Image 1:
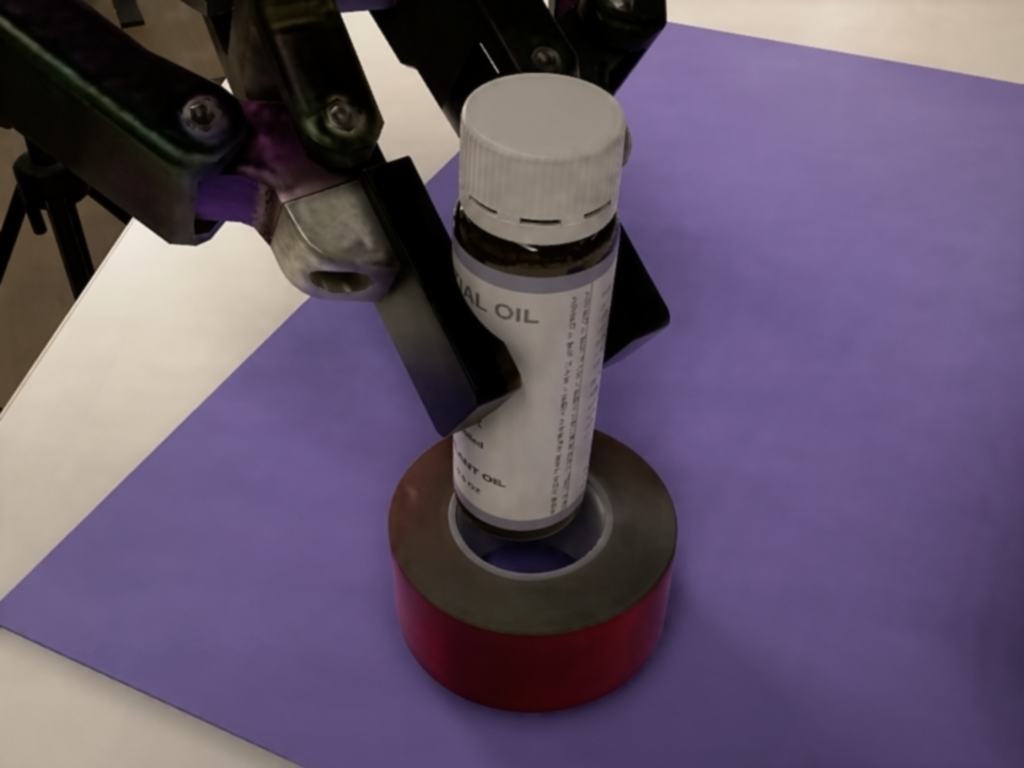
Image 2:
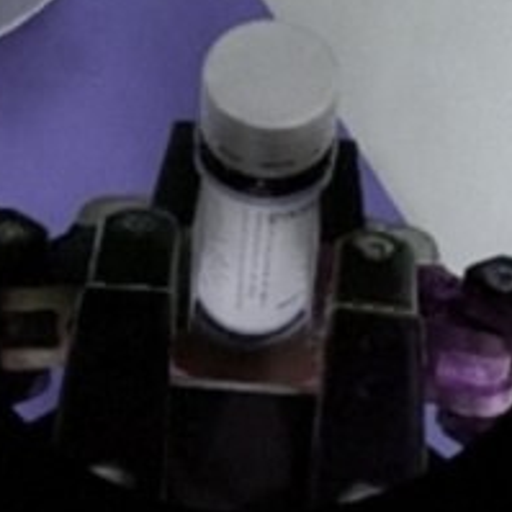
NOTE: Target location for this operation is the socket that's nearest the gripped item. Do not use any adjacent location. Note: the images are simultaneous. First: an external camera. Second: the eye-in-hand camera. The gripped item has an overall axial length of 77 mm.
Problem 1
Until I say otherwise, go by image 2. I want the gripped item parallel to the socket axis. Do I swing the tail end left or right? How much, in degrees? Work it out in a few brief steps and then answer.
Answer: Bottom at [252, 291]
50 mm back along its center line: [263, 165]
If it were straight, that would be at [261, 182]
The difference has a component of 0.5 px right
At about 5.86 px/mm, that's 0.5 / 5.86 = 0.1 mm
Its tail end leans asin(0.1 / 50) = 0° that way
Answer: 0°

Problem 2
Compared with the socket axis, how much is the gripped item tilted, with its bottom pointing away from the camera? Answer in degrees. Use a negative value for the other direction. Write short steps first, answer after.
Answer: If it were straight, the gripped item would be seen about 22° from end-on
It's seen about 26° from end-on
Its tail end leans 26 - 22 = 4° farther from the camera, so its bottom points closer to the camera
Answer: -4

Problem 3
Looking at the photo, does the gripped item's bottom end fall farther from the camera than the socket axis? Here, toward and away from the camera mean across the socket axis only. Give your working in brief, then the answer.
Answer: Image 2: bottom at [252, 291], socket at [252, 281]
Image 1: bottom at [518, 491], socket at [529, 512]
Let g be the gap along the axis, d the offset away from image 2's camera, and s the offset to the right in image 2
s ≈ 0.0 mm
In image 2 it looks -2.1 mm out along the axis: 0.38 g + 0.93 d = -2.1
In image 1 it looks 3.7 mm out along the axis: 0.66 g - 0.62 d - 0.43 s = 3.7
Solving: g = 2.5 mm, d = -3.3 mm
Answer: No
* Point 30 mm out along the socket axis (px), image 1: [531, 388]
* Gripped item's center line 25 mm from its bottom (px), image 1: [525, 394]
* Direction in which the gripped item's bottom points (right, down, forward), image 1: [-0.04, 0.71, 0.71]
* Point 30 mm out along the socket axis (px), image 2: [257, 222]
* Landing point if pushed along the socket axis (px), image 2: [251, 295]
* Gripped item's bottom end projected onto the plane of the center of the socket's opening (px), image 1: [518, 501]
